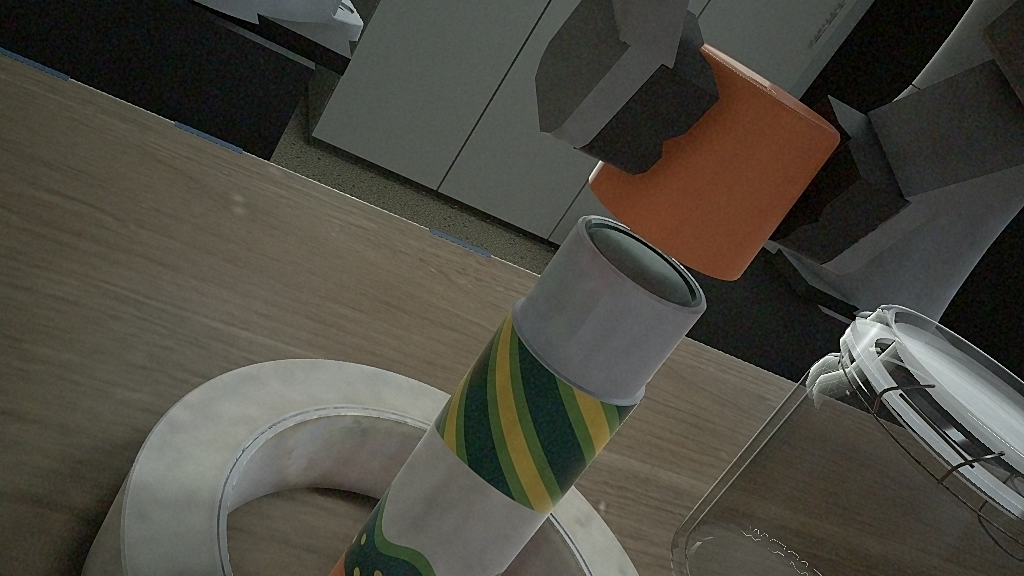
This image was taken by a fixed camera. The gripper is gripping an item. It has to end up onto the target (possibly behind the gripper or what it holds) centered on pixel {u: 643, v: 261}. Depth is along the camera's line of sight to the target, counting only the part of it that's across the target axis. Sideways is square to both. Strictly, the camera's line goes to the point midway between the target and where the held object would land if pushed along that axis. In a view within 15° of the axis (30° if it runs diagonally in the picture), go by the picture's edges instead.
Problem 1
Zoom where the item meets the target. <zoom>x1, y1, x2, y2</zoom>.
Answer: <zoom>480, 50, 870, 440</zoom>
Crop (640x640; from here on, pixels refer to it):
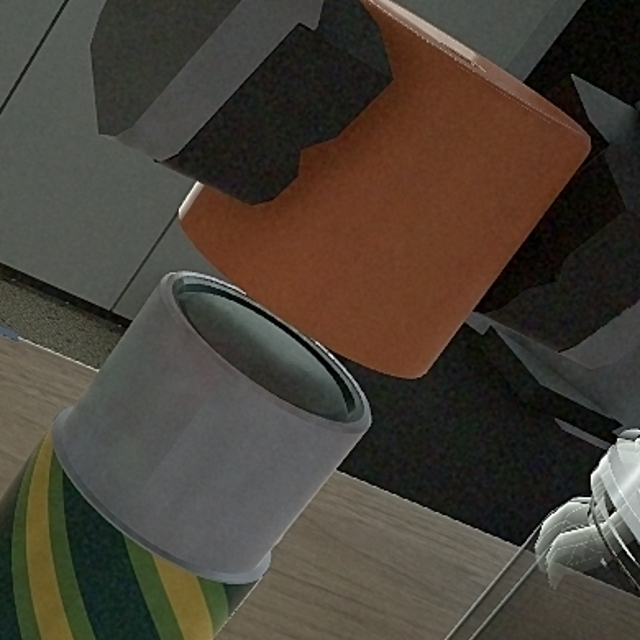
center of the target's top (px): (269, 346)
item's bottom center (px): (302, 288)
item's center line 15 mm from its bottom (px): (399, 148)
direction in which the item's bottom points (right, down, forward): [-0.50, 0.78, 0.38]
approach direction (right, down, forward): [-0.51, 0.76, 0.40]
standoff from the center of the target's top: 8 mm
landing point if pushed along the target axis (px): (251, 357)
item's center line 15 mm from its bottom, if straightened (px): (403, 151)

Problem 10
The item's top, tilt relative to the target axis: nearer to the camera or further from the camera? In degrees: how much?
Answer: 1.2 deg further

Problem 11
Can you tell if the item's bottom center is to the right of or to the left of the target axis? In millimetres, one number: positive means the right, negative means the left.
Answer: -1

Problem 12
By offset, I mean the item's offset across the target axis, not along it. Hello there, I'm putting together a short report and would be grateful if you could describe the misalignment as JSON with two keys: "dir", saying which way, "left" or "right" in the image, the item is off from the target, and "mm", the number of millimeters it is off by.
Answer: {"dir": "left", "mm": 1}

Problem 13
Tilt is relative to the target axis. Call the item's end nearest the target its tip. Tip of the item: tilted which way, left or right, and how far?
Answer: 1.7° to the right

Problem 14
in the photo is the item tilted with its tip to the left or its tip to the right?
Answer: right

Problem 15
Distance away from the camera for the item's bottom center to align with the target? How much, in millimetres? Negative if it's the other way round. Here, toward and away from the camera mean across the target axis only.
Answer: 6

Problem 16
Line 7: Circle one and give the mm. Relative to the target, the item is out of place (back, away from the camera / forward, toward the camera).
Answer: Forward, toward the camera, 6 mm
